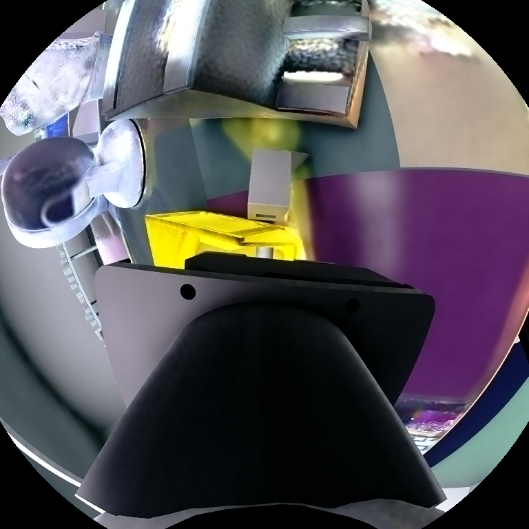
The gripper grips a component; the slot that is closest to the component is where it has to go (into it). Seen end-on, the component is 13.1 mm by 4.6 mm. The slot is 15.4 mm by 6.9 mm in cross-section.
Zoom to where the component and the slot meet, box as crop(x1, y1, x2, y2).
crop(220, 180, 320, 280)
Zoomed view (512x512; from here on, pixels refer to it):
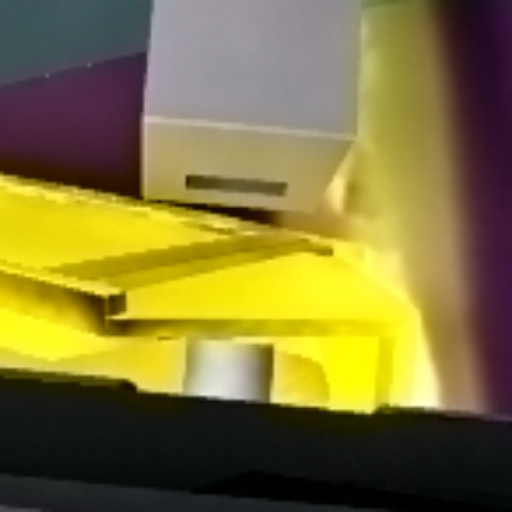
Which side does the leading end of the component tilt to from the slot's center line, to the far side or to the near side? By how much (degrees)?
Far side, 7°
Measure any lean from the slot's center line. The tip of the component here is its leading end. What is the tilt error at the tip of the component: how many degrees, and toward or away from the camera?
7° away from the camera
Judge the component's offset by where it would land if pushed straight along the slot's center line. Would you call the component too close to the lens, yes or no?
No
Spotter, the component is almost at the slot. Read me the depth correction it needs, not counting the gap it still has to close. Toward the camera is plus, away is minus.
+4.0 mm
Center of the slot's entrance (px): x=237, y=185
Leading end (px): x=231, y=346
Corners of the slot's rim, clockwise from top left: x=186, y=174, x=292, y=183, x=286, y=196, x=184, y=188
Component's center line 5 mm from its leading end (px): x=228, y=378
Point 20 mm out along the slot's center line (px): x=228, y=317
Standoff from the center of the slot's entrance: 23.5 mm
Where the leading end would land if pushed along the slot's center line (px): x=240, y=193
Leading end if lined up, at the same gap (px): x=227, y=341
